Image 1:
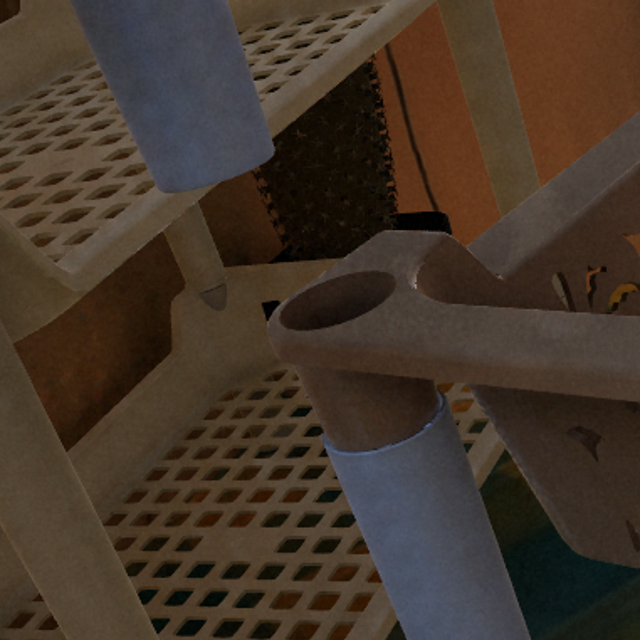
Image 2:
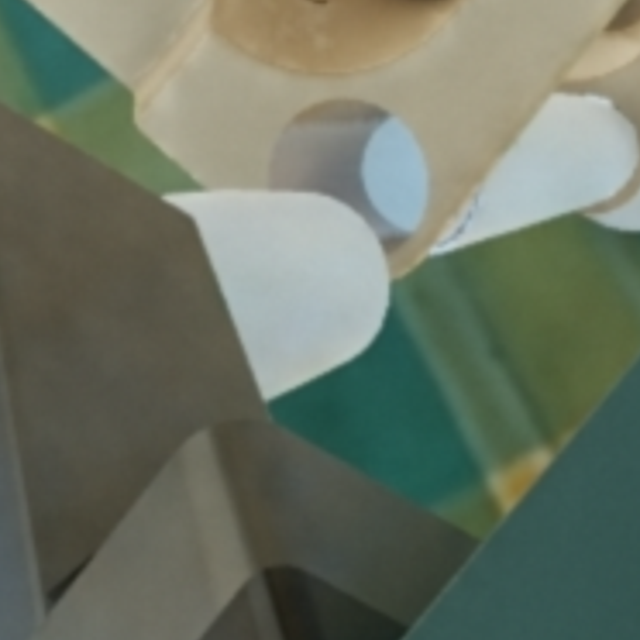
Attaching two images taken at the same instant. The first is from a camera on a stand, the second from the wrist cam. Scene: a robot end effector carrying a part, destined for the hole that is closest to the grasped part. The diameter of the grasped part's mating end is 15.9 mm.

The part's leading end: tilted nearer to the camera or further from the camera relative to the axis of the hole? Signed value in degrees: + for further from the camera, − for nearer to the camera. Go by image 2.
-5

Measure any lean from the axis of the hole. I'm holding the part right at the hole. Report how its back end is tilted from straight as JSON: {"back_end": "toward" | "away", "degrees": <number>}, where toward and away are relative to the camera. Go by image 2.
{"back_end": "away", "degrees": 5}

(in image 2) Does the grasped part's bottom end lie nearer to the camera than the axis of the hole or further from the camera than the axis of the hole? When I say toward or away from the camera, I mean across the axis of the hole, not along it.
Nearer
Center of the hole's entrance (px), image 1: (338, 300)
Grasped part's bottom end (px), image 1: (217, 171)
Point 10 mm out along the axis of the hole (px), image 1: (312, 231)
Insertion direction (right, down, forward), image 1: [0.24, 0.82, 0.53]
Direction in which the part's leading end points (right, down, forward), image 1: [0.26, 0.86, 0.45]
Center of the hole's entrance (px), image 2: (346, 181)
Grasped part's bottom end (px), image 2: (308, 279)
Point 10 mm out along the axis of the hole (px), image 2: (317, 183)
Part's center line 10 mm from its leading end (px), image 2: (264, 289)
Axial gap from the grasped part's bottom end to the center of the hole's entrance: 0.0215 m
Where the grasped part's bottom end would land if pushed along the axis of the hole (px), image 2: (371, 264)
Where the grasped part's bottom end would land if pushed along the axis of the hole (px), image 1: (279, 323)

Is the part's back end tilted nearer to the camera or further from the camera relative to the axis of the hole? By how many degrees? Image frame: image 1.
Further, 5 deg

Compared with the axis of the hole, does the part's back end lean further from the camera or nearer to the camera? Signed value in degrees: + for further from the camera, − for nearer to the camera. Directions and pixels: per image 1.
5
